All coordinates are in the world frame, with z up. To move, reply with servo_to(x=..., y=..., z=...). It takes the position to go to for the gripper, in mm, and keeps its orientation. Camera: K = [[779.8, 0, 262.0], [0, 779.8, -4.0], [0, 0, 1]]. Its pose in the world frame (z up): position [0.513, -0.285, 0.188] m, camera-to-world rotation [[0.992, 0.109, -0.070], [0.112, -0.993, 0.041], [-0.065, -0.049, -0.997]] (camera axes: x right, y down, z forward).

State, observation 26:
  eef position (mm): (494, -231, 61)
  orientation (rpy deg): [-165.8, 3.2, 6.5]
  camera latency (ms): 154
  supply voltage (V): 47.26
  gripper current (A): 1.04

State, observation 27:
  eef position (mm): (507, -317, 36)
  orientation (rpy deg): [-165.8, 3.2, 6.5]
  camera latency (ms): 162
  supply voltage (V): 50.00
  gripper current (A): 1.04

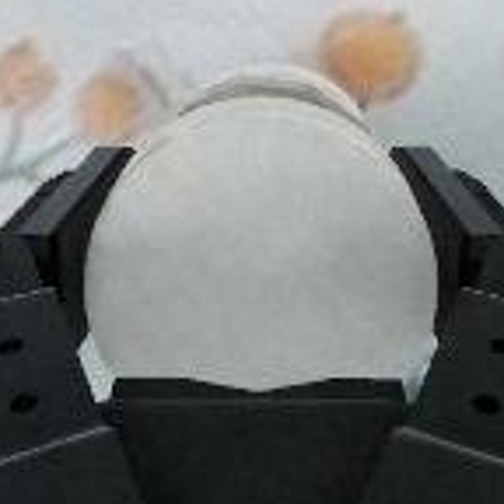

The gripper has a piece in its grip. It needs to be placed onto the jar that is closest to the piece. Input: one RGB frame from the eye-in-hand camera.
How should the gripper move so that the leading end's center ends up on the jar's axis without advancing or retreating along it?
servo_to(x=506, y=-311, z=36)
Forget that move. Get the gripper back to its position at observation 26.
servo_to(x=494, y=-231, z=61)
